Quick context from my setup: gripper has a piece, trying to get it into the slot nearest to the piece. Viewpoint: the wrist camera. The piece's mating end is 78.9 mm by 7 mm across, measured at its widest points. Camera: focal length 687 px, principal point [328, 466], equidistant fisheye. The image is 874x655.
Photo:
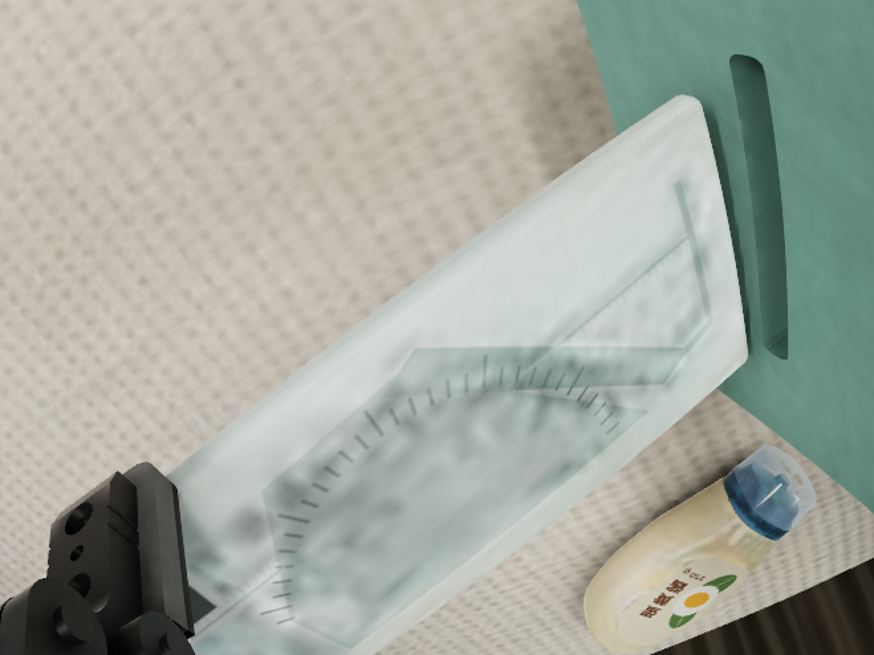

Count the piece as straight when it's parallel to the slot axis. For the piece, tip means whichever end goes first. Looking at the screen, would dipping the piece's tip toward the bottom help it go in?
Yes

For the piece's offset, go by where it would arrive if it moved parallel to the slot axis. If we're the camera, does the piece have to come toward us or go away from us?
toward us

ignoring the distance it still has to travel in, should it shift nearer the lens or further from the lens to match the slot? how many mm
nearer the lens, 8.4 mm

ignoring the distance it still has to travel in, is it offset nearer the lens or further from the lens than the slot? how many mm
further from the lens, 8.4 mm

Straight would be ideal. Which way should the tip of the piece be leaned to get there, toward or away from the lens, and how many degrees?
Away from the lens, 2°

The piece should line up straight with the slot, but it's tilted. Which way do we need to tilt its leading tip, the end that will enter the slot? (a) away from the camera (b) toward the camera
a
